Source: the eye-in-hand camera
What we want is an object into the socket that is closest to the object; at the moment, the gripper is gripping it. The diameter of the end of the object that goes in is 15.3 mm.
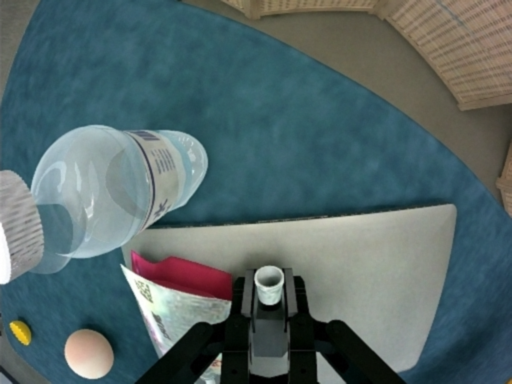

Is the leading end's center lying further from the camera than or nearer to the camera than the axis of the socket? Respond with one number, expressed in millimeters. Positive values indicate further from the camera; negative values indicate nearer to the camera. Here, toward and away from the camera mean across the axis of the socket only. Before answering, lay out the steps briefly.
Leading end at [269, 296], socket at [269, 304]
Gap along the axis ≈ 10.2 mm
Pushed straight in, it lands at [269, 308]
Its miss has a component of 4.7 px nearer to the camera
Scale that way ≈ 0.88 px/mm
Offset = 4.7 / 0.88 = 5.3 mm
Answer: -5.3
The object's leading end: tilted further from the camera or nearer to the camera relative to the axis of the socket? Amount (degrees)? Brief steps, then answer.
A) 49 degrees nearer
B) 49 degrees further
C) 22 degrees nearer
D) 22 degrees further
If it were straight, the object would be seen about 55° from end-on
It's seen about 33° from end-on
Its rear end leans 55 - 33 = 22° nearer to the camera, so its leading end points further from the camera
Answer: D
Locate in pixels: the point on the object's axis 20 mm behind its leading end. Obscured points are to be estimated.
[269, 278]
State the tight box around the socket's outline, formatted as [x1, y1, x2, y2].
[257, 297, 281, 311]
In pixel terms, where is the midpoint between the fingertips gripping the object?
[269, 285]
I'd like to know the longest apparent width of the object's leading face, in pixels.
23 px
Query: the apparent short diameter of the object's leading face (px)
18 px
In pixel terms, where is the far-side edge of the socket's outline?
[269, 297]
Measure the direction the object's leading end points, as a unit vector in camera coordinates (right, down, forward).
[0.06, 0.83, 0.55]
